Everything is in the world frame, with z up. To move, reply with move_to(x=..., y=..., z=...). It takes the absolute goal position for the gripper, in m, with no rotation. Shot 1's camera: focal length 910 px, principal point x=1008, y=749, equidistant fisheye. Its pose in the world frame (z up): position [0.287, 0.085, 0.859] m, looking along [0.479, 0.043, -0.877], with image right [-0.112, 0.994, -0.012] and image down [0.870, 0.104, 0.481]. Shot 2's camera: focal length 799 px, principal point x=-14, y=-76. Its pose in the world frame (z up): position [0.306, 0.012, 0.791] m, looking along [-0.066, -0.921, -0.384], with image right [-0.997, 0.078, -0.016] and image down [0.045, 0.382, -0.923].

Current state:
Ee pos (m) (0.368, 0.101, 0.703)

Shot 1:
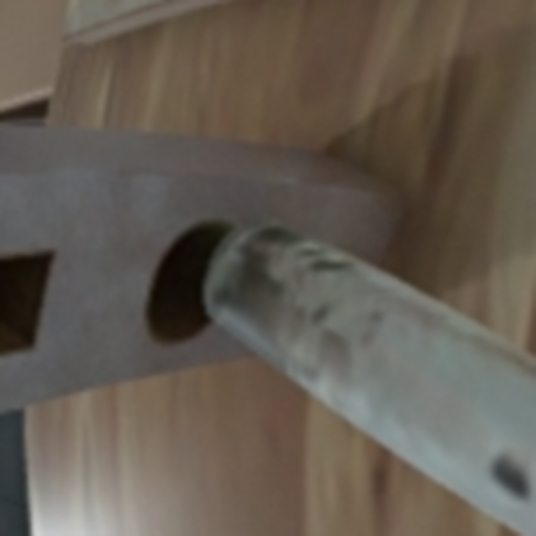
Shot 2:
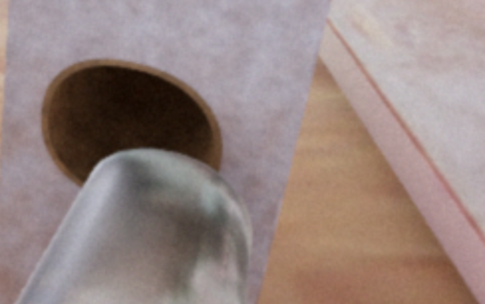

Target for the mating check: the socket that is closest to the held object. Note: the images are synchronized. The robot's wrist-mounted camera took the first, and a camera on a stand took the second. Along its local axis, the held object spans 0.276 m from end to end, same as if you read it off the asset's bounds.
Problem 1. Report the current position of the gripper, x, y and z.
(0.368, 0.101, 0.703)
